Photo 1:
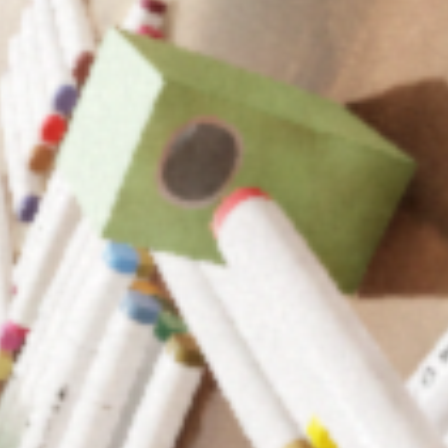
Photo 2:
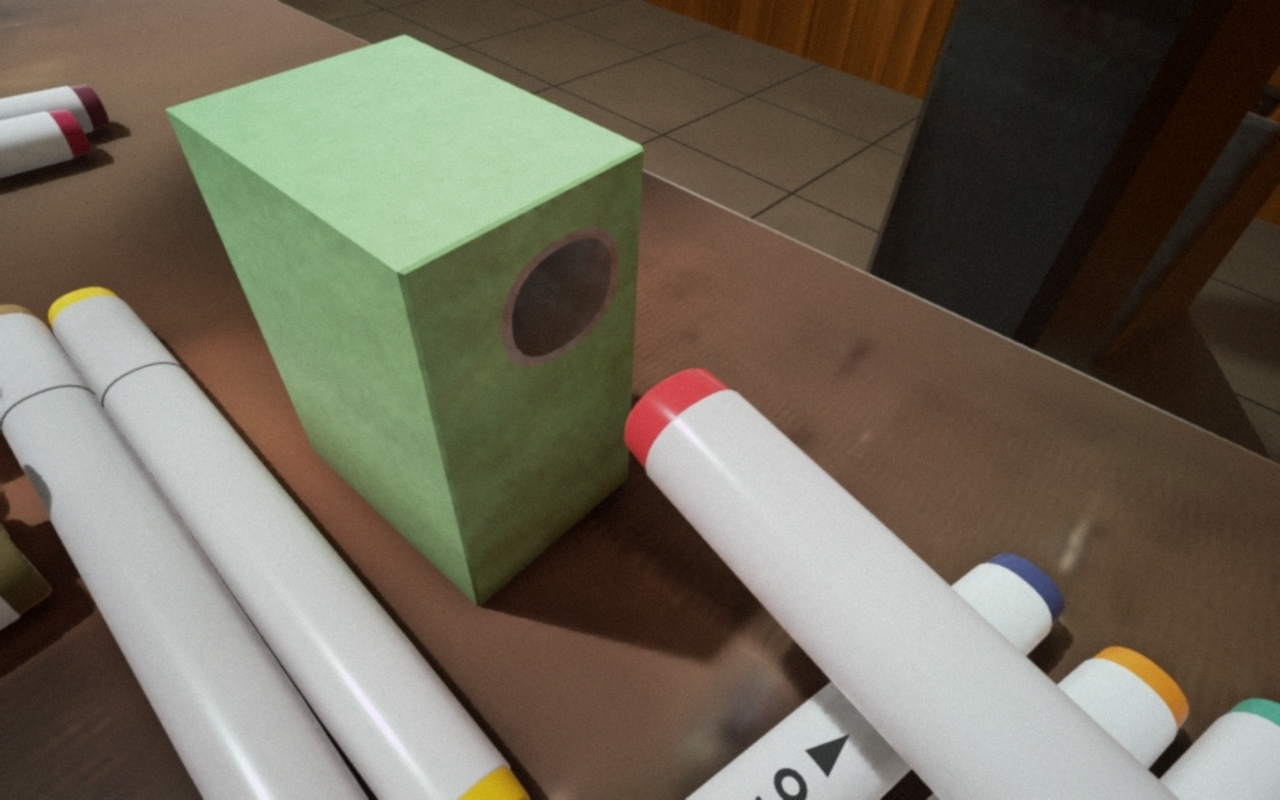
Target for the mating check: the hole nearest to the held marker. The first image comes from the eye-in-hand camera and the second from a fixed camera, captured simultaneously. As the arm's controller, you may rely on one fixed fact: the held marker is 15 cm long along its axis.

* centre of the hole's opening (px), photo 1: (200, 163)
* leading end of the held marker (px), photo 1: (240, 213)
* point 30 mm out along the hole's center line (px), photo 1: (243, 212)
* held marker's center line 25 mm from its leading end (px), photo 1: (283, 281)
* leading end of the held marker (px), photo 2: (664, 405)
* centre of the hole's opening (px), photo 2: (564, 298)
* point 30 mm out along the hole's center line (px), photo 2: (736, 406)
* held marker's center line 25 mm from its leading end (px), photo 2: (804, 546)
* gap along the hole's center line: 21 mm
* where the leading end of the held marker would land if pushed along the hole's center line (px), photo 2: (550, 330)
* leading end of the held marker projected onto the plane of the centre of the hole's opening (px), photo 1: (210, 178)
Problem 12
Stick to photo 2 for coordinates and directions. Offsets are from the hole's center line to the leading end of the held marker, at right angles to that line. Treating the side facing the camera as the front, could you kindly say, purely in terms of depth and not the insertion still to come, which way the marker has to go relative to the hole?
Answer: Toward the front
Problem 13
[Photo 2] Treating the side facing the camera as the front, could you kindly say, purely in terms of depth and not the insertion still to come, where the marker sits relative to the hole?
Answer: Behind it
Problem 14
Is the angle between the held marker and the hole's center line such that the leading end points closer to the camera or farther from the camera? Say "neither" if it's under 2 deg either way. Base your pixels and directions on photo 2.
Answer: neither
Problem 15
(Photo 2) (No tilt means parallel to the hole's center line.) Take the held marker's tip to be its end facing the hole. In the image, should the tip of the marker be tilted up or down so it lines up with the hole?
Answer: down
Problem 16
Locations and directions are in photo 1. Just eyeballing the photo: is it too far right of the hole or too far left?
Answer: It's too far right.
